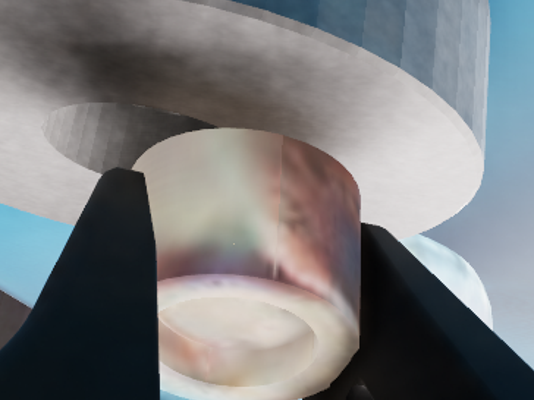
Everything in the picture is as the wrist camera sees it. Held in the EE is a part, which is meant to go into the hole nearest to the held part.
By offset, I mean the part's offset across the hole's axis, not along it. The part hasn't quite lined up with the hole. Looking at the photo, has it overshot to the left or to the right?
It has overshot to the right.

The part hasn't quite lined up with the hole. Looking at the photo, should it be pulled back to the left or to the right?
It should be pulled back to the left.

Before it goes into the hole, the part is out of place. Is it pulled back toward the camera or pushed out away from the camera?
Pulled back

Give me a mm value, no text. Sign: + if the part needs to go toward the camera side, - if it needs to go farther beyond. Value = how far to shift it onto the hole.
-7.2

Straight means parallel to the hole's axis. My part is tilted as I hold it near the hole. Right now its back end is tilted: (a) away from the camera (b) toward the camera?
b

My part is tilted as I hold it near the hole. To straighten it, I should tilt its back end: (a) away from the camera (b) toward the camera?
a

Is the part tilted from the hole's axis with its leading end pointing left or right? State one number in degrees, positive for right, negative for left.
-3

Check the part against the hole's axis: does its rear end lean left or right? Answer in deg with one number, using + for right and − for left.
3

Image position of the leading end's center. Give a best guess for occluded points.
(244, 196)

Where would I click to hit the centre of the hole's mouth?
(150, 150)

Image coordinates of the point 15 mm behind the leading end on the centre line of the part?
(231, 347)

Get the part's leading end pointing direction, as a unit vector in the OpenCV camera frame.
[0.06, -0.74, 0.67]

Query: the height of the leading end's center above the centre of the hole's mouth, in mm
5.6 mm

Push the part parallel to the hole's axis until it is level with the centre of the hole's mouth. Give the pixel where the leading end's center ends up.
(252, 142)

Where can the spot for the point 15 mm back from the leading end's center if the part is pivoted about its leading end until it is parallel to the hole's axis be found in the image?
(218, 359)

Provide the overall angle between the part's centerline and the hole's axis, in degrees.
14 deg
